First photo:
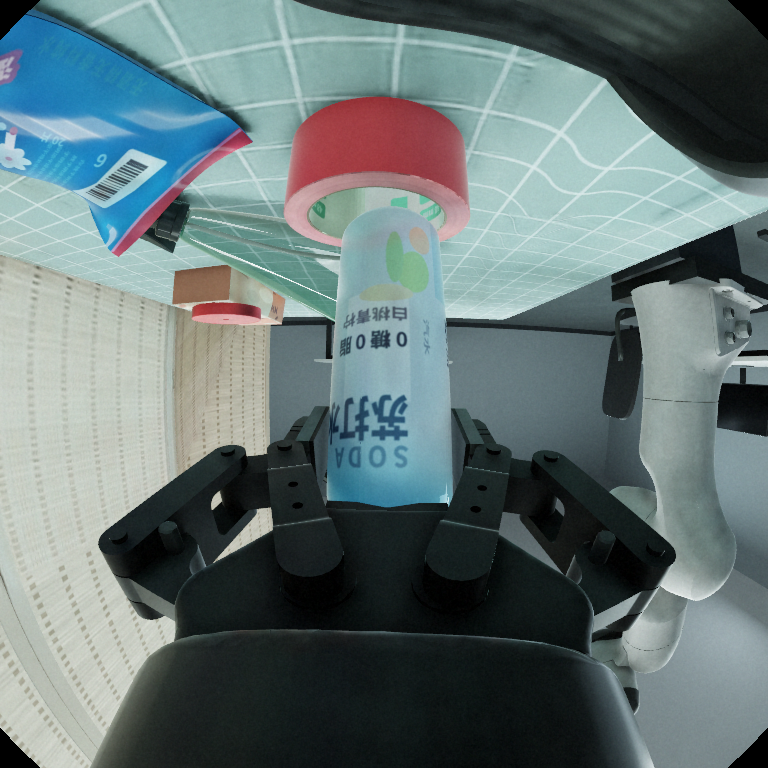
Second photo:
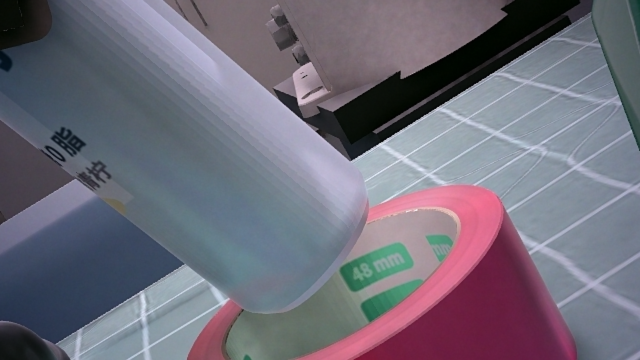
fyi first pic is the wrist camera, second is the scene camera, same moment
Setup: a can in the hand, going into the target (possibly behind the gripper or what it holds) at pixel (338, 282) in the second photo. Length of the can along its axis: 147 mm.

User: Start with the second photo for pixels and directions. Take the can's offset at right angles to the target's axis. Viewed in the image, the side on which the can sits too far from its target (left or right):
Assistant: Left

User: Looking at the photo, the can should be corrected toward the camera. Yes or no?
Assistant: Yes

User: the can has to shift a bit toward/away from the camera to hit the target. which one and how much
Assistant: toward, 7.7 mm

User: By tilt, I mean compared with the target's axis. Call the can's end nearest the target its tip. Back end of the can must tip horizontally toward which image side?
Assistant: Right

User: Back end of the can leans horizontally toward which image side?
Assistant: Left
